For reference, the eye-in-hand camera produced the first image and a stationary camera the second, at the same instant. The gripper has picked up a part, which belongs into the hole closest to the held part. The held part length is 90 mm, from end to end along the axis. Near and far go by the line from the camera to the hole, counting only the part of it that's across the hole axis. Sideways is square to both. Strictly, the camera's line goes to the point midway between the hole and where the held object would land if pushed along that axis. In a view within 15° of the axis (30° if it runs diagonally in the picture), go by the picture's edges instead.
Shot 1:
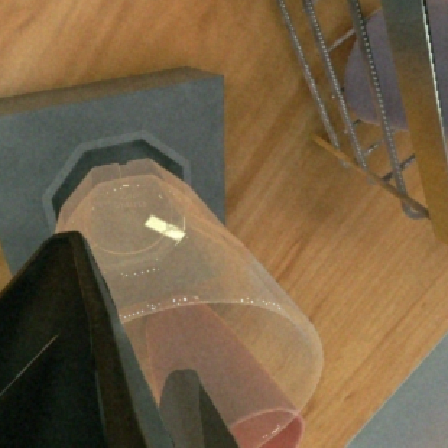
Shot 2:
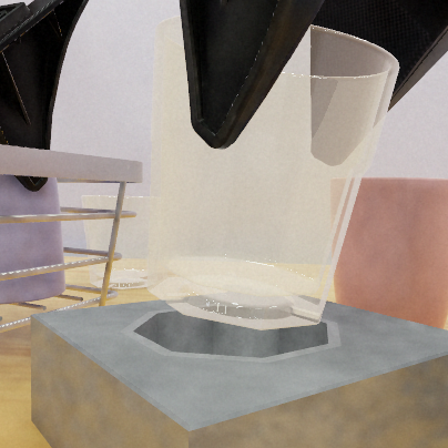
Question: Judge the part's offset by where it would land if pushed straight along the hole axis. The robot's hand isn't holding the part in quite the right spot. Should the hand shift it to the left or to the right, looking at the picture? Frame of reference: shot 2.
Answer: It should shift it to the left.
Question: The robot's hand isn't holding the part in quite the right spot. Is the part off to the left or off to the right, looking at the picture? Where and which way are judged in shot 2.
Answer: It's off to the right.
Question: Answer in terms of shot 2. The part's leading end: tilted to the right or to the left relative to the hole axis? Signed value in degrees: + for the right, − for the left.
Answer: -7
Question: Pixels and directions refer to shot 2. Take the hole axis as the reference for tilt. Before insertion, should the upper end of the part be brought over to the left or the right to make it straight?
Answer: left
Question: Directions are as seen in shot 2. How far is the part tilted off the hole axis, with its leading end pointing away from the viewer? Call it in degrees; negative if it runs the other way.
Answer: 4
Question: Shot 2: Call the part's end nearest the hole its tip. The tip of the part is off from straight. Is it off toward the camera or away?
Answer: away
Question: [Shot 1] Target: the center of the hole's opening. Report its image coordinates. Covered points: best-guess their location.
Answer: (123, 206)
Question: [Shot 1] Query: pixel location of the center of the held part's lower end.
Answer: (128, 217)
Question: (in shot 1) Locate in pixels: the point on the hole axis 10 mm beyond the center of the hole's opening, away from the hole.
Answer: (128, 215)
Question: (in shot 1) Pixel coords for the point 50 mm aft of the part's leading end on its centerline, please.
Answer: (148, 294)
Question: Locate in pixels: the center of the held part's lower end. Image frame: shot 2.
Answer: (236, 298)
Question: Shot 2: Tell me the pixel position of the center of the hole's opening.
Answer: (234, 327)
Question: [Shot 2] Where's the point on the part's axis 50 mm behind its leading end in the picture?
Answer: (258, 166)
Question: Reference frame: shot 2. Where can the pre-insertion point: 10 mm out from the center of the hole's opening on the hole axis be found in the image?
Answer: (235, 300)
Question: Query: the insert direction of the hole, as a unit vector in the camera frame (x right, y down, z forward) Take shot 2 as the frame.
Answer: [-0.03, 1.00, 0.08]
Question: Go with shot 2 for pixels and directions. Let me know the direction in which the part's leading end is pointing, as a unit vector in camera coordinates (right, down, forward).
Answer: [-0.16, 0.98, 0.16]
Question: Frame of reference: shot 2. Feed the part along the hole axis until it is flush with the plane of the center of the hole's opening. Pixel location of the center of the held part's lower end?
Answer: (236, 327)
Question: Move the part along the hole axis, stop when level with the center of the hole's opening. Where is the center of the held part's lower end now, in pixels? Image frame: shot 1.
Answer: (123, 207)
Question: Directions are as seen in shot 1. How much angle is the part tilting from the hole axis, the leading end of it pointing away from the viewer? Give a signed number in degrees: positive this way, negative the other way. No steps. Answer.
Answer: -1
